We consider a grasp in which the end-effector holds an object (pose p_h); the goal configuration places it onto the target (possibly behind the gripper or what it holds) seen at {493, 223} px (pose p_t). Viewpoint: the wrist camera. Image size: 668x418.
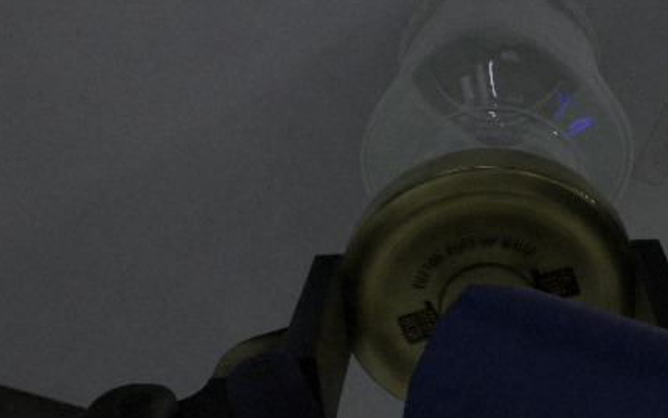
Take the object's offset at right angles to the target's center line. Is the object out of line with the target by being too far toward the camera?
Yes
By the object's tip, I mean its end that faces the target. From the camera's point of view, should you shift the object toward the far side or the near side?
The far side
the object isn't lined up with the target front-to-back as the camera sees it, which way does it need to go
back, away from the camera
